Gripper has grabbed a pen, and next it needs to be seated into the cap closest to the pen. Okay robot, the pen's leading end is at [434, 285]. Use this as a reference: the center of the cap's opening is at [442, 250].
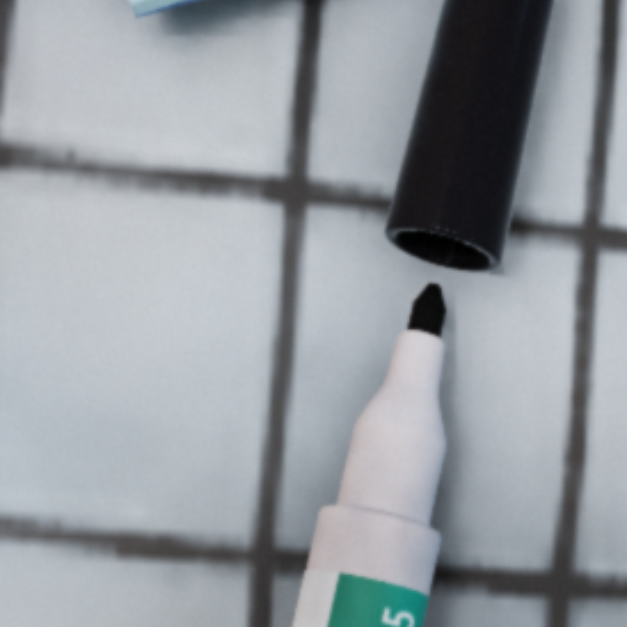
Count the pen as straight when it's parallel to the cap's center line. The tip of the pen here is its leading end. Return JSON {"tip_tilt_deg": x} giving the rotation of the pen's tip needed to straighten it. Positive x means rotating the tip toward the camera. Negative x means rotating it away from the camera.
{"tip_tilt_deg": 4}

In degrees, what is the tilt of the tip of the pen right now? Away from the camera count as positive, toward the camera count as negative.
+4°

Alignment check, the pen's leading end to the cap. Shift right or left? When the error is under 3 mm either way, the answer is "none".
none

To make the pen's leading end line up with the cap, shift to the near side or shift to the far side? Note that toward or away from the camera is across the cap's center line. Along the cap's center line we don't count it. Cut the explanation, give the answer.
Near side

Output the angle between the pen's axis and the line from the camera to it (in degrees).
71

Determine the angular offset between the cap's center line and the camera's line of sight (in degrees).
74

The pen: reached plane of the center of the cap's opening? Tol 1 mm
No

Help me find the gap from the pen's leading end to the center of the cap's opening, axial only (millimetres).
4

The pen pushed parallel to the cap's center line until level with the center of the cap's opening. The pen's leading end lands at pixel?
[440, 256]

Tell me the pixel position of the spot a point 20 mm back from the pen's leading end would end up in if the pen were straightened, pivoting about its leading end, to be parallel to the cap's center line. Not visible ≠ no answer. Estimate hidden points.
[400, 436]
